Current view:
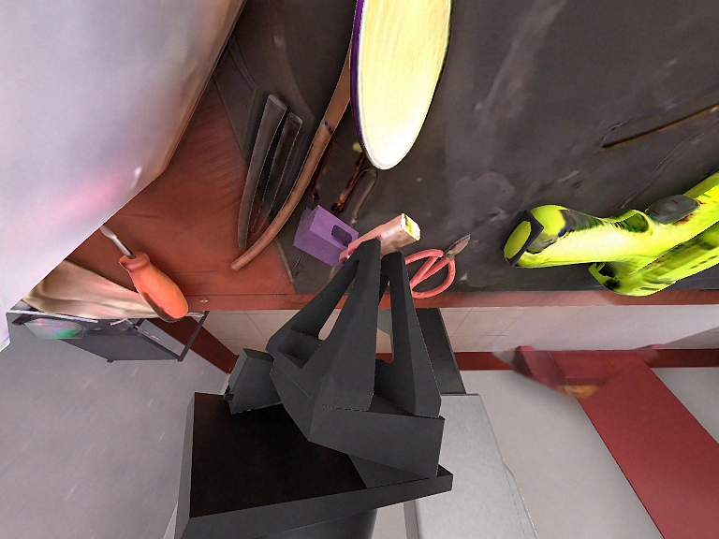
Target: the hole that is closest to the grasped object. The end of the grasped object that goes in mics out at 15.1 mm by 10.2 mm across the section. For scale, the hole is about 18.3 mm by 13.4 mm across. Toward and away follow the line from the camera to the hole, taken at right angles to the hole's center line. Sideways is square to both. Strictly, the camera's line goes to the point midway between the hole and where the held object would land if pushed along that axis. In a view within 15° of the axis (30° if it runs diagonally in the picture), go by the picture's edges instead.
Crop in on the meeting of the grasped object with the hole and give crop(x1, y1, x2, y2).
crop(290, 220, 410, 340)
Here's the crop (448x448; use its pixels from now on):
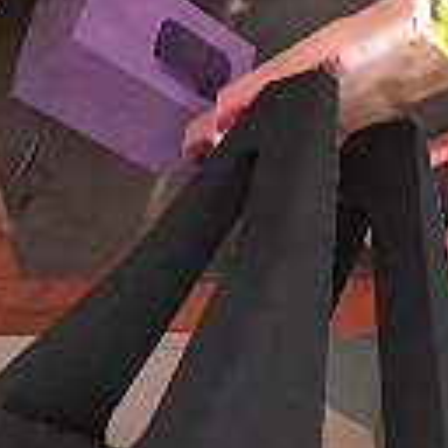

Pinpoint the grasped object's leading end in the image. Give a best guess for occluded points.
(207, 150)

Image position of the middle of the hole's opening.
(193, 62)

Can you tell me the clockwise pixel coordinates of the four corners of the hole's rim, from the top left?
(164, 13), (234, 59), (221, 110), (148, 64)

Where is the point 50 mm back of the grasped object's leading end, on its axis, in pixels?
(402, 48)

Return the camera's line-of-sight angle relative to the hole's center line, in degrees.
45°

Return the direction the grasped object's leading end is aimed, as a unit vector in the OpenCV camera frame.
[-0.63, 0.27, 0.73]

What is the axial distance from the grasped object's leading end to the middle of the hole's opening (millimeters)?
1.6 mm

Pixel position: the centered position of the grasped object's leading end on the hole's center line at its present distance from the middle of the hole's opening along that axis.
(198, 58)

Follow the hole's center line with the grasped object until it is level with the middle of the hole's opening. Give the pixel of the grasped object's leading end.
(202, 153)

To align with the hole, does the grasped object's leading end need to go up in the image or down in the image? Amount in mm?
up, 16.3 mm

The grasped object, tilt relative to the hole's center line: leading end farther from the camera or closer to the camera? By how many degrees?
farther, 1°

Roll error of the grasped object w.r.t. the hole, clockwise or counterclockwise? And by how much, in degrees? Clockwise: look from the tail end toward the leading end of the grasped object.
counterclockwise, 2°

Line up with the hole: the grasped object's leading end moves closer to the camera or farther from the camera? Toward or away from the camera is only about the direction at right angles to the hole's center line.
farther

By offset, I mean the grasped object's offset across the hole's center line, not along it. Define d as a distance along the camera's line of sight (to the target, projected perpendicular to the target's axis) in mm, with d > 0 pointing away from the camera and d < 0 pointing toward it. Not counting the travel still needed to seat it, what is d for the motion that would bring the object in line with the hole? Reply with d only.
11.3
